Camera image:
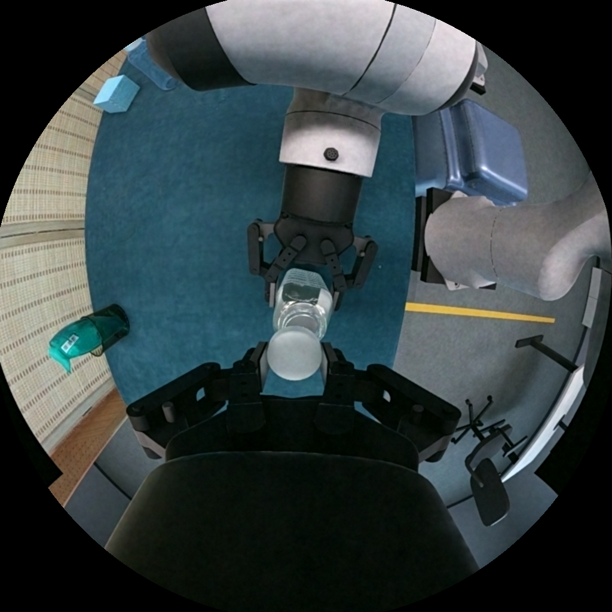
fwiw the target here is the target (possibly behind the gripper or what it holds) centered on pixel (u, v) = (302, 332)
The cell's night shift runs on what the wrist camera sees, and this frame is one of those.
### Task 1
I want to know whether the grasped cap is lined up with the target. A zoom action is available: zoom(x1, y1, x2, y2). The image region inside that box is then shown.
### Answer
zoom(260, 300, 360, 400)
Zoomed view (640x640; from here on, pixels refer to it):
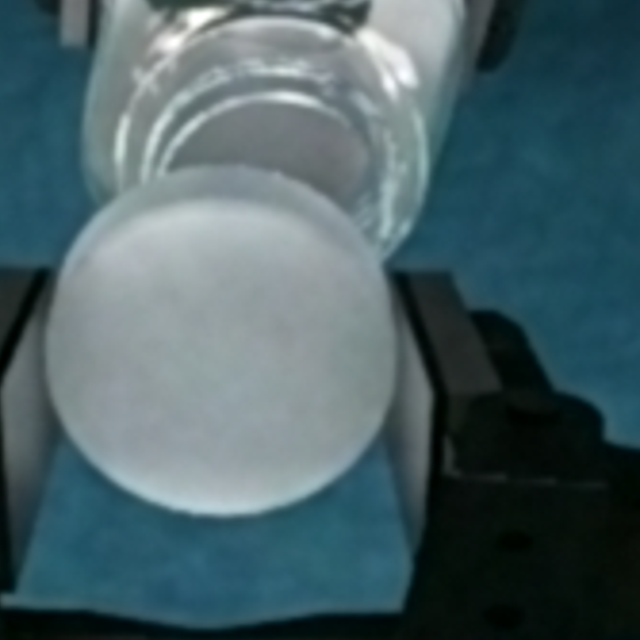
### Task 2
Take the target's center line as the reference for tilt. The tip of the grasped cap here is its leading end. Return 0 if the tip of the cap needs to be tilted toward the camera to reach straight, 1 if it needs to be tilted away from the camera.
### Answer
0
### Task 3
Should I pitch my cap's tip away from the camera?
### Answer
No.
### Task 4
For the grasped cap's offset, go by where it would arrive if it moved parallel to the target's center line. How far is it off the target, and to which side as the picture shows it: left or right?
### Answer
6.1 mm to the left
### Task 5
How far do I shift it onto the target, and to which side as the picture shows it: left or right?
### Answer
6.1 mm to the right
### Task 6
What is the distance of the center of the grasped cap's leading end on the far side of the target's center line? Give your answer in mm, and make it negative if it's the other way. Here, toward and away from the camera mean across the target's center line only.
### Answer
2.6
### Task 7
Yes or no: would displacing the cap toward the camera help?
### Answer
Yes
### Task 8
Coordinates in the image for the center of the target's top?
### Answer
(272, 206)
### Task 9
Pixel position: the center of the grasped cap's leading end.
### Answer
(222, 324)
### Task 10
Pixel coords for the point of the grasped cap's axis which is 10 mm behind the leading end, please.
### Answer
(220, 362)
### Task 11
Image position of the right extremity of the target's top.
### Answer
(394, 207)
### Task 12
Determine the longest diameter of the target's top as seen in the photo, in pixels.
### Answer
244
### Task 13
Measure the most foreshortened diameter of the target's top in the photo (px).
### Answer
218
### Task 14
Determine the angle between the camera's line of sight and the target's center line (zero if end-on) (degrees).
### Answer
24
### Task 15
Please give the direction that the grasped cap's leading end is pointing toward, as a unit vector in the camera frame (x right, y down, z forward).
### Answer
[-0.03, -0.22, 0.98]
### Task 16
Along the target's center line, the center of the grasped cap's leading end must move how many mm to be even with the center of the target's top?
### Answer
27.6 mm
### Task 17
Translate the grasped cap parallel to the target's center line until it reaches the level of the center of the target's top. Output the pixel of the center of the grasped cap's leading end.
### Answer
(226, 224)
